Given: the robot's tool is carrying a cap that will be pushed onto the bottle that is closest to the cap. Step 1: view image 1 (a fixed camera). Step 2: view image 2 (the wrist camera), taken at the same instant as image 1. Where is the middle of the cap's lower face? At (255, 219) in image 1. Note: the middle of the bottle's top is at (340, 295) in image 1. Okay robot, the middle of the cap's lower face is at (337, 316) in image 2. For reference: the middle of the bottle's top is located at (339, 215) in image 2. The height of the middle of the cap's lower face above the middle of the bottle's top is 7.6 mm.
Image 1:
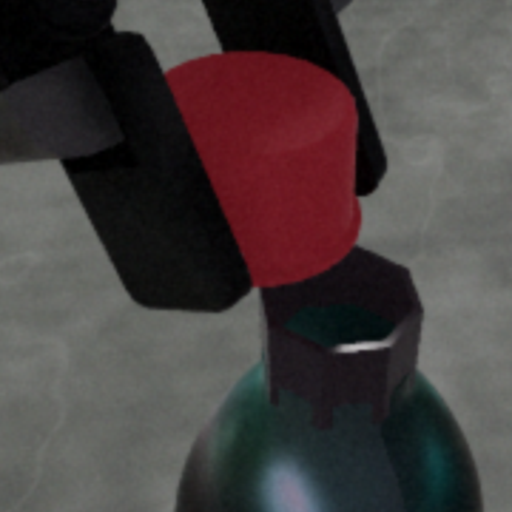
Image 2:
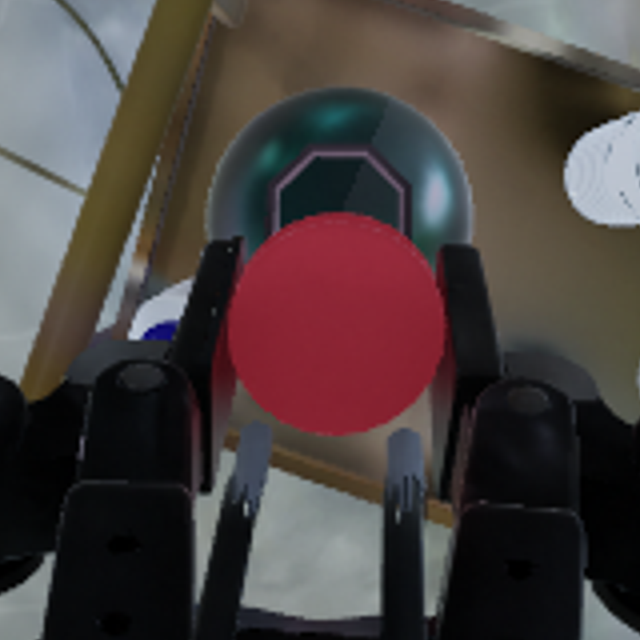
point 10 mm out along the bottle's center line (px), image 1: (342, 245)
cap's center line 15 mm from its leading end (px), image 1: (252, 135)
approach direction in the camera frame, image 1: [-0.09, 0.72, 0.69]
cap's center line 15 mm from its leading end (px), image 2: (336, 326)
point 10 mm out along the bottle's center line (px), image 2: (338, 215)
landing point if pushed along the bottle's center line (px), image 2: (337, 312)
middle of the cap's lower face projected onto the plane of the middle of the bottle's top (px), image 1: (257, 257)

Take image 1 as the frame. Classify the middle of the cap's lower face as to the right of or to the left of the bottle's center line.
left

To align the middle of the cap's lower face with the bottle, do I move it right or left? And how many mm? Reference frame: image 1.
13 mm right

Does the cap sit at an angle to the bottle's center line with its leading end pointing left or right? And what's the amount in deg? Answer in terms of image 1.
0°

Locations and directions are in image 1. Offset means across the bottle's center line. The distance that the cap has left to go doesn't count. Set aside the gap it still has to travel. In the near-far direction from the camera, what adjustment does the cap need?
Move it nearer the camera.
